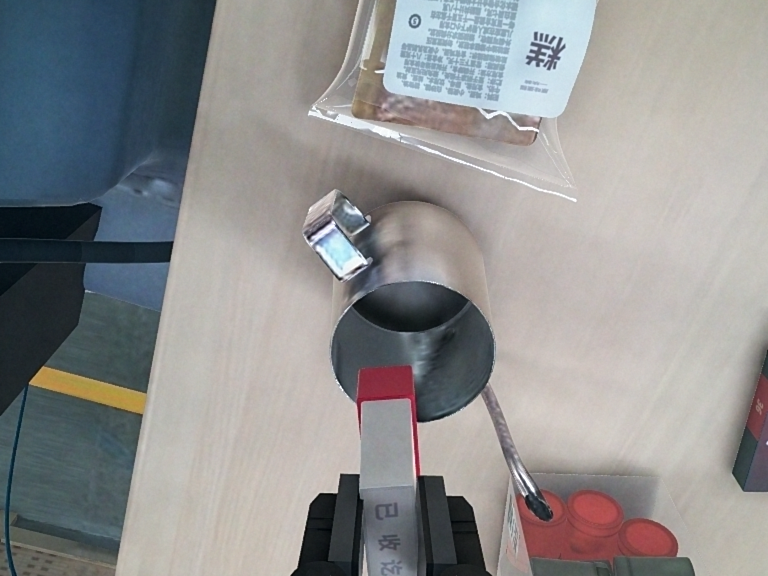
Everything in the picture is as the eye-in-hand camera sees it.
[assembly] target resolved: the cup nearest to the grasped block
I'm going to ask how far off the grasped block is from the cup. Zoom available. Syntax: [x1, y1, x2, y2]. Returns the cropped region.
[110, 116, 570, 576]
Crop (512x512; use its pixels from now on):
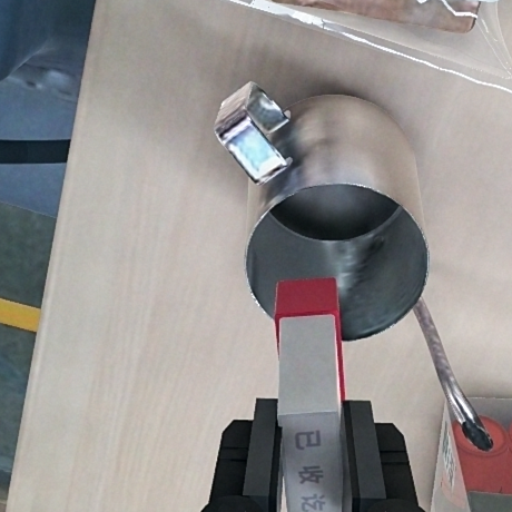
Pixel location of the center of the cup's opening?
x=336, y=266
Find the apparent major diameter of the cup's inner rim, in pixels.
181
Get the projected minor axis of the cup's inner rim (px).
156
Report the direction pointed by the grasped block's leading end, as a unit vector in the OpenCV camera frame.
[0.00, -0.31, 0.95]
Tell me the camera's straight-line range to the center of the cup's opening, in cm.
27.1 cm
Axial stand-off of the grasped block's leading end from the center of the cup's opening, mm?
34.7 mm
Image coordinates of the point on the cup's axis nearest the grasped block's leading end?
x=339, y=325
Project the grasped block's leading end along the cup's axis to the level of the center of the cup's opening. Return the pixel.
x=311, y=276
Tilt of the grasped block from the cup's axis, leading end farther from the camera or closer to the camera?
Farther
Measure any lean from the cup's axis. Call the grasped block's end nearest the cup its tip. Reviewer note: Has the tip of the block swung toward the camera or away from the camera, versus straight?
The tip has swung 7° away from the camera.
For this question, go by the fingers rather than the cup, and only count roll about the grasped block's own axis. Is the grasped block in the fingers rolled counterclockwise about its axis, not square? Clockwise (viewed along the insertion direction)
Yes
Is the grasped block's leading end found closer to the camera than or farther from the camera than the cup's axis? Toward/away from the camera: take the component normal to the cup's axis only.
Farther
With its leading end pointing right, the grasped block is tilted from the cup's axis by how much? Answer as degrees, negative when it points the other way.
-1
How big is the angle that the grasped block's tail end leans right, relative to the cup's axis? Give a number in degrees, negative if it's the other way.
1
